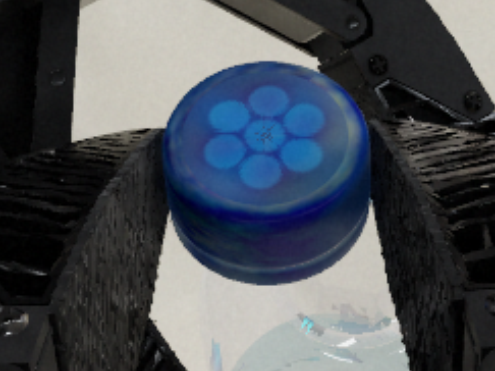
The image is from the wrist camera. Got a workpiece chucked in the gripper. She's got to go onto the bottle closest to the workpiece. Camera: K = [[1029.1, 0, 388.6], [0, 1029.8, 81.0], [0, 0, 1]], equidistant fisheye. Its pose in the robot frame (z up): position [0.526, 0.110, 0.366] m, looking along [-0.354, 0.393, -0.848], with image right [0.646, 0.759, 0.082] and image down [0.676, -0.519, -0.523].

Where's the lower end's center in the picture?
(269, 199)

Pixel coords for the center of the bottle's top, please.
(358, 228)

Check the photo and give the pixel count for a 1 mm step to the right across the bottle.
6.0

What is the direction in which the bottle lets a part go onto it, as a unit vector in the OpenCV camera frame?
[-0.08, 0.52, 0.85]

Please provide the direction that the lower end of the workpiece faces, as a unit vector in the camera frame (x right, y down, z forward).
[-0.05, 0.65, 0.76]

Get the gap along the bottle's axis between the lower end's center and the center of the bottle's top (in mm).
11

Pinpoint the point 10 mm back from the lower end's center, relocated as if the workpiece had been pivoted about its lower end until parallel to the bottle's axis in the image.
(268, 171)

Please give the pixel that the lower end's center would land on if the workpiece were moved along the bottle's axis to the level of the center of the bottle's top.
(271, 227)

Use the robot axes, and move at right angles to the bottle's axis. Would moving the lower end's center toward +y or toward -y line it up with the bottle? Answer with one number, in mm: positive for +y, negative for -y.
11

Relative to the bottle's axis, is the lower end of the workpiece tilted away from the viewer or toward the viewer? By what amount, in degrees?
9° toward

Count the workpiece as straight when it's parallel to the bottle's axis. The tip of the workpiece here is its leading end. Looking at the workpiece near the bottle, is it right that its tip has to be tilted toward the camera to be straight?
No

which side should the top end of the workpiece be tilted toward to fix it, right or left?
right

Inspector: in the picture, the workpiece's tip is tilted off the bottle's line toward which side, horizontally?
Right

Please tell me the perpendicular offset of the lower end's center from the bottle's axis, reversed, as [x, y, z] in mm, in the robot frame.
[9.1, 11.3, 0.0]

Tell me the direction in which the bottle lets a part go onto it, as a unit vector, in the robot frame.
[0.00, 0.00, -1.00]

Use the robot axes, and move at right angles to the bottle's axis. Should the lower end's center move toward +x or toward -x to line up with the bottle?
+x

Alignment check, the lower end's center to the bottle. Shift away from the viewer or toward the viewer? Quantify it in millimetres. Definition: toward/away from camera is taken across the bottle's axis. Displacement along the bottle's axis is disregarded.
1 mm away

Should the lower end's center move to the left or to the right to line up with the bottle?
right
